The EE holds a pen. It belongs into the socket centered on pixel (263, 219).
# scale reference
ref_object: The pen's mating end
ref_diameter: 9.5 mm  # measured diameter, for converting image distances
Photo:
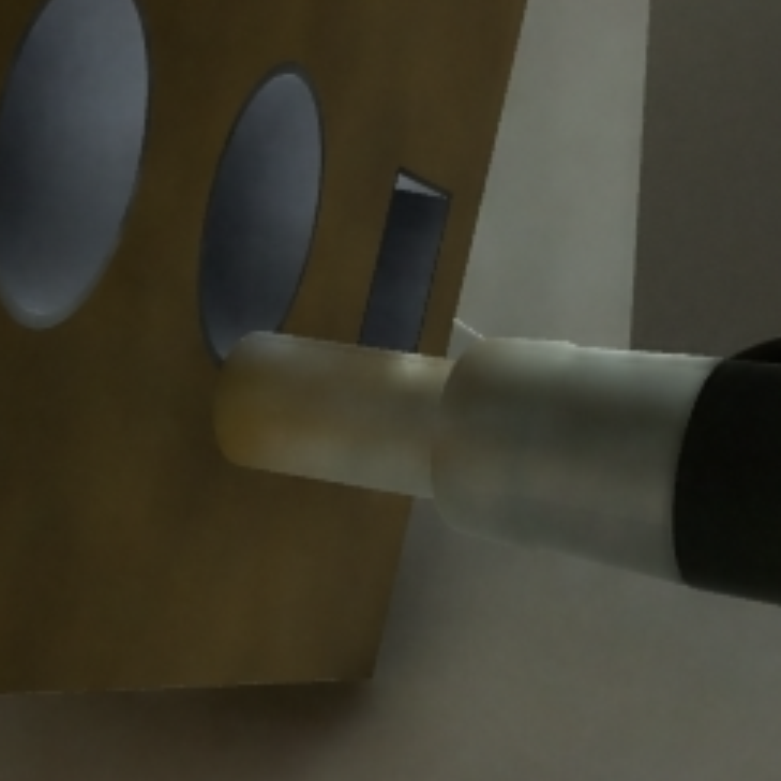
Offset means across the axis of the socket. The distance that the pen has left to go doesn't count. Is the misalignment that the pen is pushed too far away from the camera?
No

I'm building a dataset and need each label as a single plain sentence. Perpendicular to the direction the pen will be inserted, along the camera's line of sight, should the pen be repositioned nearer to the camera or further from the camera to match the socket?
It should be repositioned further from the camera.

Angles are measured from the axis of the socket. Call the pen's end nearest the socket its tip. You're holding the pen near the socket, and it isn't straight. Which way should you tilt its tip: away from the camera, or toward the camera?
toward

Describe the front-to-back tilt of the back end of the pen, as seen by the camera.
Leaning toward the camera

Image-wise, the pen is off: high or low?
Low

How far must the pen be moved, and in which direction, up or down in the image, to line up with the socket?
8.1 mm up

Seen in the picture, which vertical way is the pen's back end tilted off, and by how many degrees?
Up, 3°
